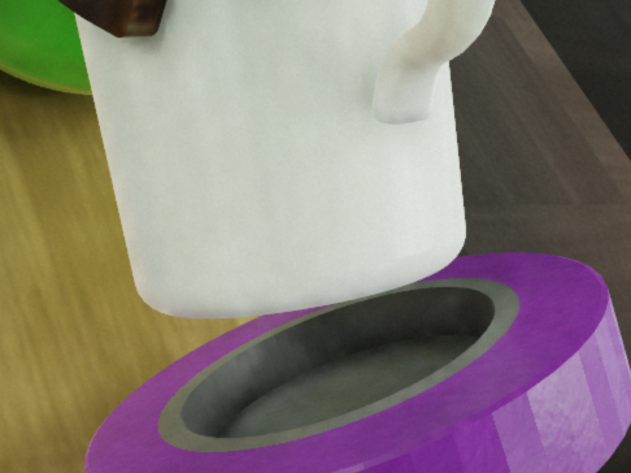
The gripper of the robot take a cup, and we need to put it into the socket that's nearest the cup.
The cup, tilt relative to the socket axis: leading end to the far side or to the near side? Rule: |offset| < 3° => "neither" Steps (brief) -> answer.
If it were straight, the cup would be seen about 77° from end-on
It's seen about 81° from end-on
Its tail end leans 81 - 77 = 4° to the far side, so its leading end points to the near side
Answer: near side
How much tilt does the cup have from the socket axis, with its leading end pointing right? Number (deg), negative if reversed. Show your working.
Leading end at (305, 284)
50 mm back along its center line: (264, 34)
If it were straight, that would be at (218, 45)
The difference has a component of 47.8 px right
At about 5.2 px/mm, that's 47.8 / 5.2 = 9.2 mm
Its tail end leans asin(9.2 / 50) = 11° that way, so its leading end points left
Answer: -11
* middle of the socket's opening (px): (334, 354)
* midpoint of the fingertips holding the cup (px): (243, 48)
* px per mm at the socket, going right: 4.8
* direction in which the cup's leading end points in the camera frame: [0.16, 0.97, 0.19]
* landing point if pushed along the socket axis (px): (331, 354)
